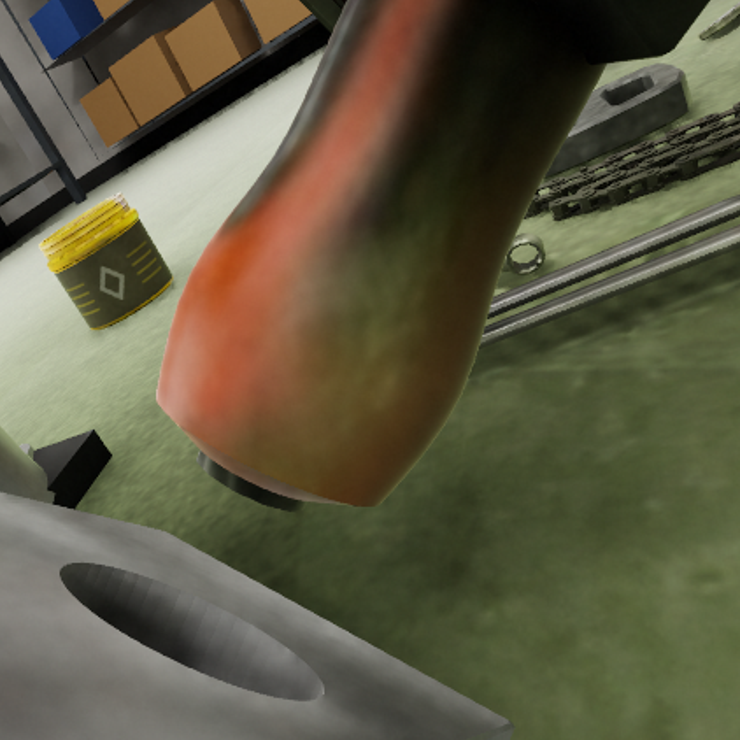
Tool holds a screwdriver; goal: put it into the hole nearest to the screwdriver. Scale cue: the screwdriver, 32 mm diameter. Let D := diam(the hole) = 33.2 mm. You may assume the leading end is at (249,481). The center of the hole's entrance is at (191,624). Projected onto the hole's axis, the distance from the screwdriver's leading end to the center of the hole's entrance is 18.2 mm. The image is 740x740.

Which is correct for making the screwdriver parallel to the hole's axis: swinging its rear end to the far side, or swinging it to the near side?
Far side
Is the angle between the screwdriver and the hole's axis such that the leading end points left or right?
Left
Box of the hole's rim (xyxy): [60, 562, 324, 701]
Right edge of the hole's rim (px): (323,686)
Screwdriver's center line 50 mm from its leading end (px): (460,48)
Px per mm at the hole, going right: 8.6
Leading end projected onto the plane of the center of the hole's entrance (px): (188,623)
